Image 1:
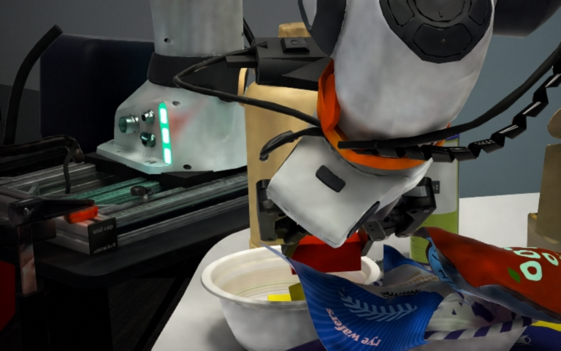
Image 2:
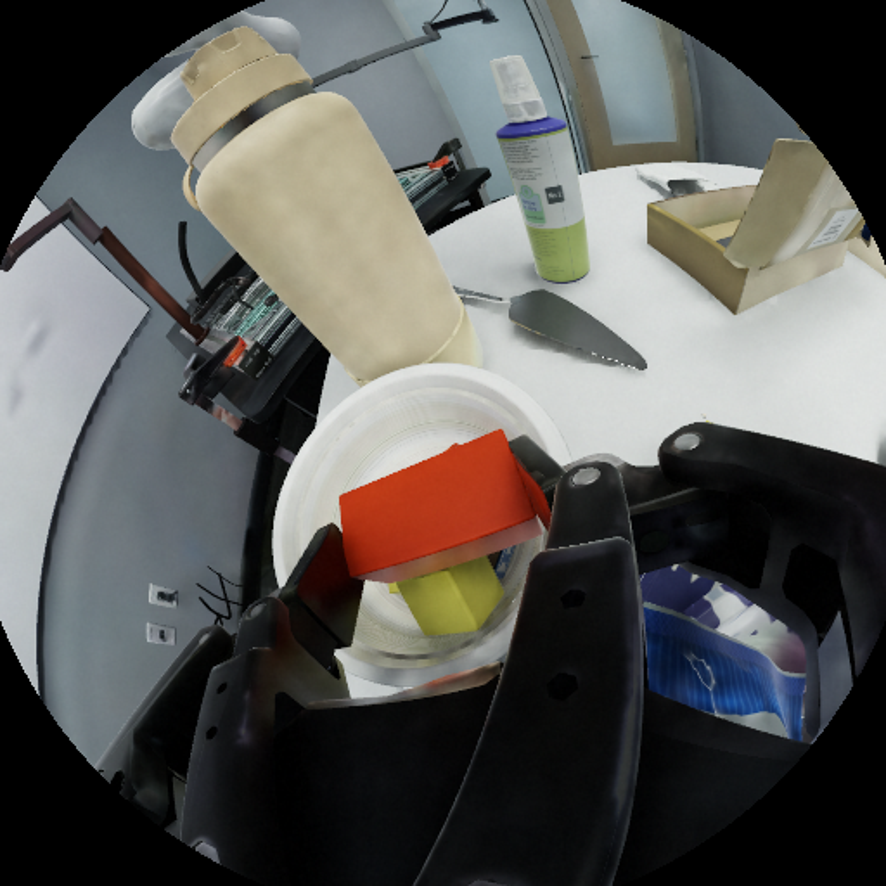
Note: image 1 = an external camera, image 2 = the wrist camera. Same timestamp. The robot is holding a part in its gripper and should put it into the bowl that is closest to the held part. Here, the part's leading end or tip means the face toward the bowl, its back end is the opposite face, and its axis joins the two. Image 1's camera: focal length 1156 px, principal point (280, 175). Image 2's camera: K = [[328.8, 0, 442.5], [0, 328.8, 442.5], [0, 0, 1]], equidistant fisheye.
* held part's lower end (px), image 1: (324, 267)
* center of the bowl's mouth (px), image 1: (290, 272)
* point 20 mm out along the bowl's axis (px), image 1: (289, 250)
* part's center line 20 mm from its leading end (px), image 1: (324, 245)
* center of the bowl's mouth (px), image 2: (391, 504)
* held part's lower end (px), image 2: (452, 525)
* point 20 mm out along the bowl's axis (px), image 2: (366, 488)
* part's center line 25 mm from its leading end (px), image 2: (424, 506)
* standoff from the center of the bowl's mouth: 10.2 mm
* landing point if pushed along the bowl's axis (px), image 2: (462, 531)
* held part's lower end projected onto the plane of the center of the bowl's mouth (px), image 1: (325, 278)

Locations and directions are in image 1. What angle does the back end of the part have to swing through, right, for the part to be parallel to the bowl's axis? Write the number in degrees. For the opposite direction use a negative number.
0

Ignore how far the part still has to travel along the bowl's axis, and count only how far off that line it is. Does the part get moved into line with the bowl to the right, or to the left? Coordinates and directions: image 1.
left

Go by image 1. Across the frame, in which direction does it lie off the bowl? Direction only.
right

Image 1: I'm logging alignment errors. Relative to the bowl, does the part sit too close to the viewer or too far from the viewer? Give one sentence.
It sits too close to the viewer.

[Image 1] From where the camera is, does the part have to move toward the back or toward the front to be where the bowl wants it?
back

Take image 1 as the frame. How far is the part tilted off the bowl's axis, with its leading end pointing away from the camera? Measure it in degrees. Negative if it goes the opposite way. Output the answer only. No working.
0

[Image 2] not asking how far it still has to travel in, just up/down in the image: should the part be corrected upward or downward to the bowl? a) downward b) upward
b

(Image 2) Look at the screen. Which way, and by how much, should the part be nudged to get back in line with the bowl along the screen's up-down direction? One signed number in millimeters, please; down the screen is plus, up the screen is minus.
-14.9 mm
